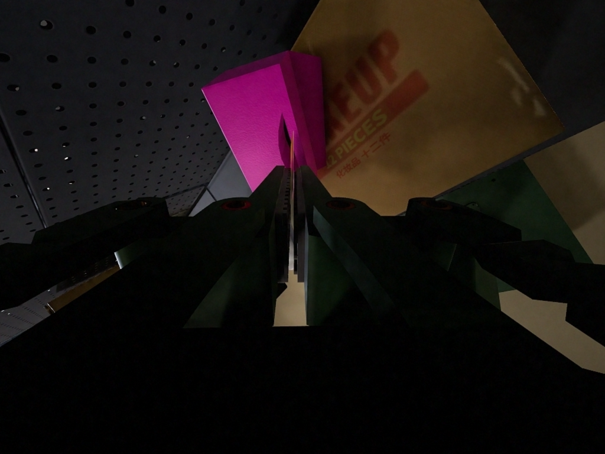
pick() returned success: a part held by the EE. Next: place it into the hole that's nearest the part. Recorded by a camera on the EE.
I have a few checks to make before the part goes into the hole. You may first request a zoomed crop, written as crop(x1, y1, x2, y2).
crop(240, 60, 420, 240)
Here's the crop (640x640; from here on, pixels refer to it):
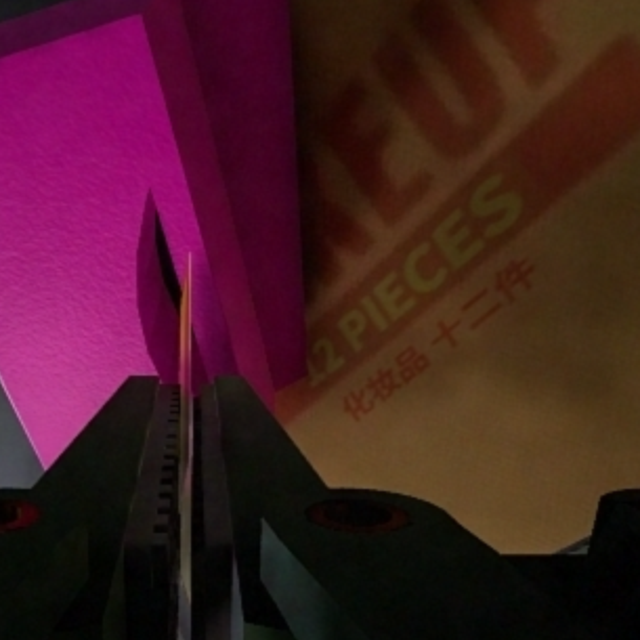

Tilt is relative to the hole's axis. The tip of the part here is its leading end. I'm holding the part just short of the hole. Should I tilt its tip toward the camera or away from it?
Away from the camera.

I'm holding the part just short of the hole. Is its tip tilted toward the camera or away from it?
Toward the camera.

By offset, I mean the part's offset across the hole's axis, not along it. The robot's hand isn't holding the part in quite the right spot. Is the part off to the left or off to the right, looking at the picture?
It's off to the right.

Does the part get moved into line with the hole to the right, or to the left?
left

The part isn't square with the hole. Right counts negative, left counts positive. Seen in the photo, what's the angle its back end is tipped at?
-5°

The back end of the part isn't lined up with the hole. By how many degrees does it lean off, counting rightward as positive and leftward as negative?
+5°

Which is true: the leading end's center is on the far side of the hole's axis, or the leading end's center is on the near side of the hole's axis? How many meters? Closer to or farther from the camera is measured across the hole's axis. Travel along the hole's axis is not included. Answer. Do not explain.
far side, 0.0040 m

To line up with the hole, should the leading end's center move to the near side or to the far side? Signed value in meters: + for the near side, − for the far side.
0.0040
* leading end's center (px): (210, 385)
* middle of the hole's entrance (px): (171, 346)
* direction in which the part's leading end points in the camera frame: [-0.02, -0.76, 0.65]
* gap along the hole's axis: 0.0049 m
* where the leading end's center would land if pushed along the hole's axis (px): (211, 372)
